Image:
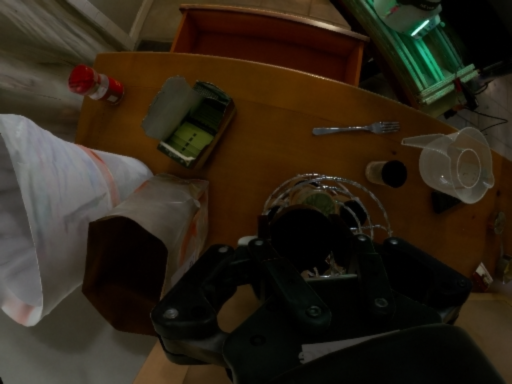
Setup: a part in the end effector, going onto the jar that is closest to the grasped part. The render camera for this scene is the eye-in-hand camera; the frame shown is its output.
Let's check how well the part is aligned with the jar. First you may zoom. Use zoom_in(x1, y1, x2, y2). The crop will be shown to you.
zoom_in(230, 200, 360, 330)
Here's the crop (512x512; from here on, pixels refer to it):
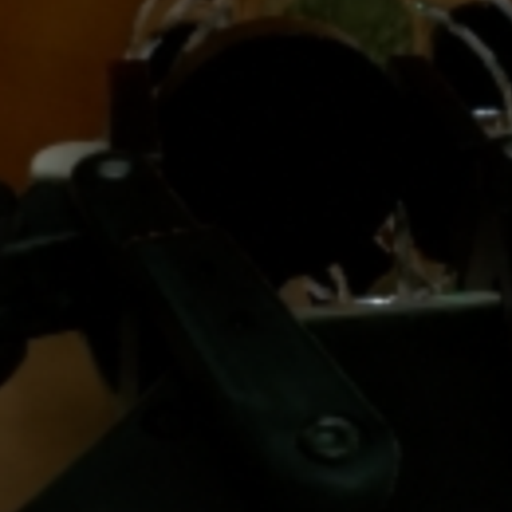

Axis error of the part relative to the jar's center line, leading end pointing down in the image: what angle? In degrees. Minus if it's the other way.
-4
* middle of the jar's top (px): [342, 46]
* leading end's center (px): [272, 138]
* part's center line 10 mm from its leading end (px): [282, 159]
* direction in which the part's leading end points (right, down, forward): [0.00, -0.19, 0.98]

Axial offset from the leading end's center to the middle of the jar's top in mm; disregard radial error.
Unclear at this size: roughly 61 to 86 mm. A closer look would help.
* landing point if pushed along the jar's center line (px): [240, 59]
